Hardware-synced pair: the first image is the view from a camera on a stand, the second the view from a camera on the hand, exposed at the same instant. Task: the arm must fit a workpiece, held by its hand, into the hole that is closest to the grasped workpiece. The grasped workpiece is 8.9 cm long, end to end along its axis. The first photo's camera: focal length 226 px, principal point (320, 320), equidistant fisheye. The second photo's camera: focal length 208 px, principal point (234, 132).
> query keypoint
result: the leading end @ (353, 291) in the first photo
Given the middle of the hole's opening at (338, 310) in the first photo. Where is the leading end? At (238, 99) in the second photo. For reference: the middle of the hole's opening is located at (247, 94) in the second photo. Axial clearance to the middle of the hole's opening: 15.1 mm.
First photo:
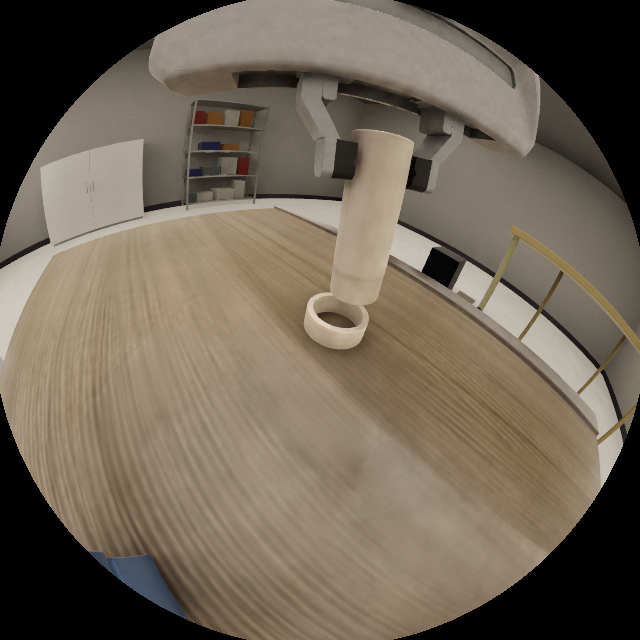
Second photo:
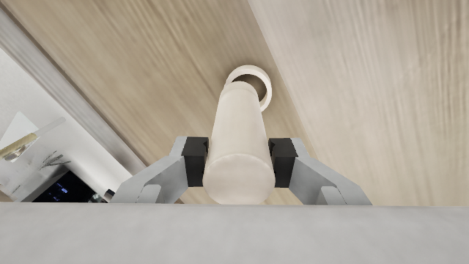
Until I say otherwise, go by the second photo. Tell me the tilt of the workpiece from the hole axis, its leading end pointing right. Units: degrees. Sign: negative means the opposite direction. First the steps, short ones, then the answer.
Leading end at (238, 99)
50 mm back along its center line: (239, 133)
If it were straight, that would be at (230, 133)
The difference has a component of 8.9 px right
At about 1.78 px/mm, that's 8.9 / 1.78 = 5.0 mm
Its rear end leans asin(5.0 / 50) = 6° that way, so its leading end points left
So: -6

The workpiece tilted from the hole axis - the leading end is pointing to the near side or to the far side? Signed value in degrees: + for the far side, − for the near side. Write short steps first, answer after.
If it were straight, the workpiece would be seen about 23° from end-on
It's seen about 22° from end-on
Its rear end leans 23 - 22 = 1° to the near side, so its leading end points to the far side
So: 1
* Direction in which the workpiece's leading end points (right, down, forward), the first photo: [-0.10, 0.76, 0.64]
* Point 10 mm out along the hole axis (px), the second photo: (246, 98)
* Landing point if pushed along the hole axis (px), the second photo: (240, 92)
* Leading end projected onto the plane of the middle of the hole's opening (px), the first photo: (347, 311)
